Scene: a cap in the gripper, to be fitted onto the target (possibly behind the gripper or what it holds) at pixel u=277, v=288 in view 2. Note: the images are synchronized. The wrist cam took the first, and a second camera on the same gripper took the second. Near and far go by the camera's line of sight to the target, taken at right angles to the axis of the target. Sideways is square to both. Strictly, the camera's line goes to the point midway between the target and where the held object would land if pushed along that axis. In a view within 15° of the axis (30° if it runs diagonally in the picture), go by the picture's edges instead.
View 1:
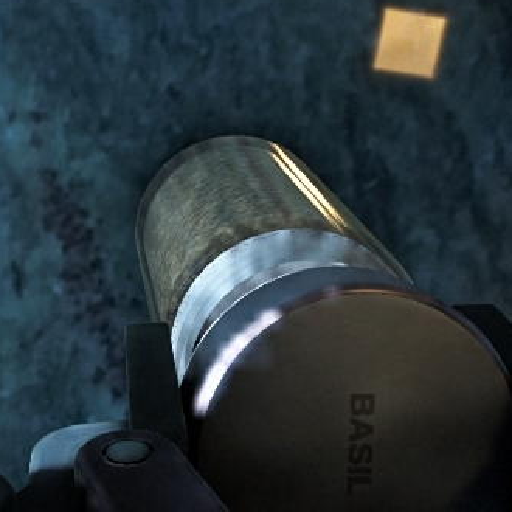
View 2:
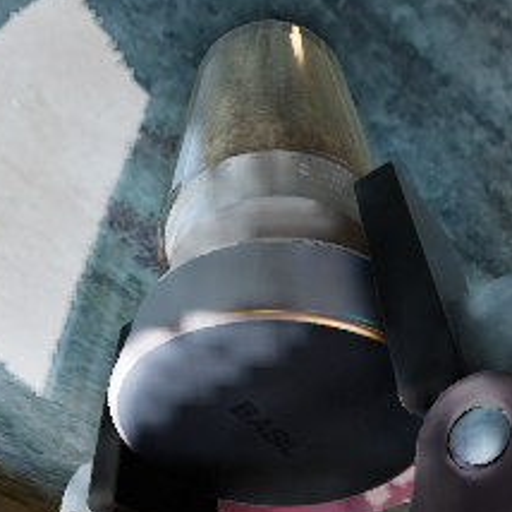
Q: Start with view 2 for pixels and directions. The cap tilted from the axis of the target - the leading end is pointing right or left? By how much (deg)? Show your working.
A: Leading end at (281, 358)
10 mm back along its center line: (280, 411)
If it were straight, that would be at (283, 415)
The difference has a component of 2.6 px left
At about 7.35 px/mm, that's 2.6 / 7.35 = 0.4 mm
Its rear end leans asin(0.4 / 10) = 2° that way, so its leading end points right
Answer: 2° right
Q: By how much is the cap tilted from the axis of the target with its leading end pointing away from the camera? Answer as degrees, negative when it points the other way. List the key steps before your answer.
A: If it were straight, the cap would be seen about 53° from end-on
It's seen about 47° from end-on
Its rear end leans 53 - 47 = 6° towards the camera, so its leading end points away from the camera
Answer: 6
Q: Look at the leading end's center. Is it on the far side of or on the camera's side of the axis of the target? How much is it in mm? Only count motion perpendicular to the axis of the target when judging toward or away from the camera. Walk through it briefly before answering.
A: View 2: leading end at (281, 358), target at (277, 288)
View 1: leading end at (330, 421), target at (308, 376)
Let g be the gap along the axis, d the offset away from view 2's camera, and s the offset to the right in view 2
s ≈ 0.4 mm
In view 2 it looks 10.5 mm out along the axis: 0.72 g + 0.7 d = 10.5
In view 1 it looks -0.1 mm across the axis (right is positive): -0.87 d + 0.48 s = -0.1
Solving: g = 14.3 mm, d = 0.3 mm
Answer: 0.3 mm to the far side
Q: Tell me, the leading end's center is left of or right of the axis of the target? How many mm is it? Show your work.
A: Leading end at (281, 358), target at (277, 288)
Gap along the axis ≈ 14.3 mm
Pushed straight on, it lands at (279, 290)
Its miss has a component of 2.5 px right
Scale that way ≈ 5.95 px/mm
Offset = 2.5 / 5.95 = 0.4 mm
Answer: 0.4 mm right
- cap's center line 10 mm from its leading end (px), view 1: (349, 448)
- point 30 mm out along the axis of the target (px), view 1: (357, 474)
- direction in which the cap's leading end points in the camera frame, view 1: [-0.09, -0.09, 0.99]
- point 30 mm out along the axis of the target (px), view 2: (281, 450)
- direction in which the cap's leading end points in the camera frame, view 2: [0.03, -0.47, 0.88]
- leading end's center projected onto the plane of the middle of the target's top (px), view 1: (309, 379)
